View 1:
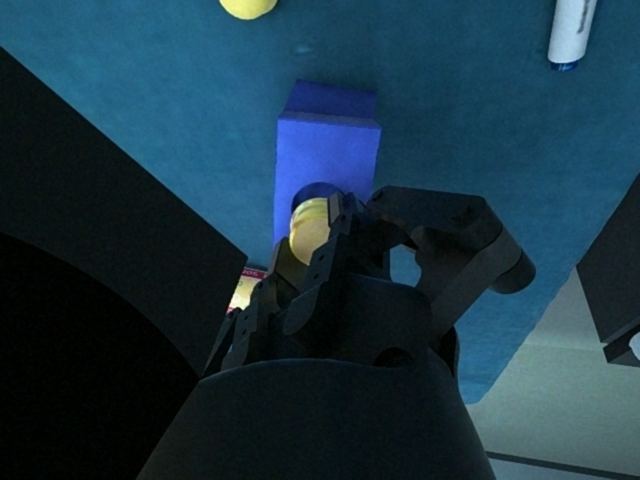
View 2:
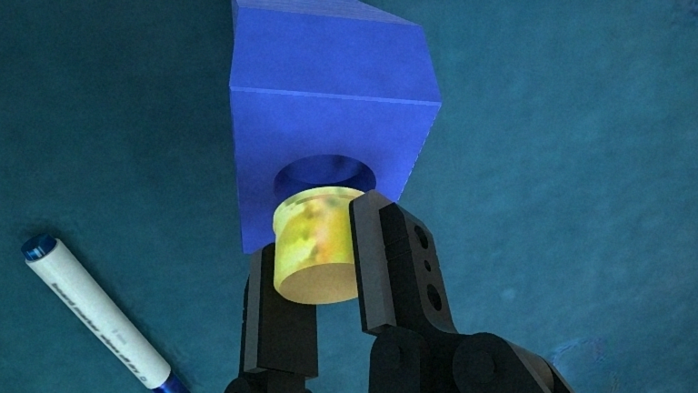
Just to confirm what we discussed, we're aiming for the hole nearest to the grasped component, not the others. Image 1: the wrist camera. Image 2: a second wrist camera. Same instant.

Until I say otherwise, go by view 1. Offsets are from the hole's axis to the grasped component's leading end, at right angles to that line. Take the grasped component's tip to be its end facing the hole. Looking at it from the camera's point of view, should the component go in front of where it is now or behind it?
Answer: front

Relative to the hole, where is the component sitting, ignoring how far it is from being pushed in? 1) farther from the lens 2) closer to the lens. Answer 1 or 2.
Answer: 1
